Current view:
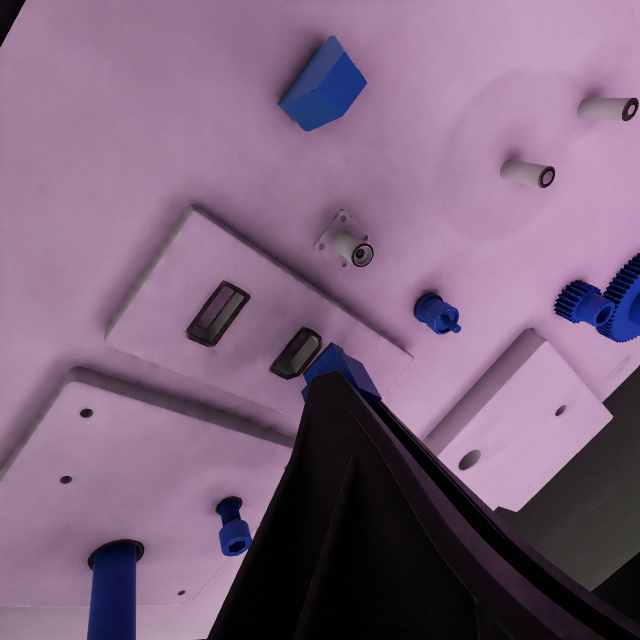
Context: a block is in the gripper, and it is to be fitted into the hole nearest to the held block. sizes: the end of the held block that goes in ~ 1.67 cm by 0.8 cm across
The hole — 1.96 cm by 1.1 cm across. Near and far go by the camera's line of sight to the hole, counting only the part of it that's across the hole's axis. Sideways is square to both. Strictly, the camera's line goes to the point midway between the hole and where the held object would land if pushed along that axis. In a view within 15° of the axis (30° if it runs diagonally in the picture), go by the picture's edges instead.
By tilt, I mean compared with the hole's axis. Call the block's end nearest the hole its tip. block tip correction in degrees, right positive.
-7
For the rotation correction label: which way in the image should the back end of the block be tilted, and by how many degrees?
Right, 7°
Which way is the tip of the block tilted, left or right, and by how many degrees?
Right, 7 degrees
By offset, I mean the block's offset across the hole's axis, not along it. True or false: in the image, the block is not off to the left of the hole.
True
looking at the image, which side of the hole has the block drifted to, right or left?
right
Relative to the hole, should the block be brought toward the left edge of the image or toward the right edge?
It should be brought toward the left edge.
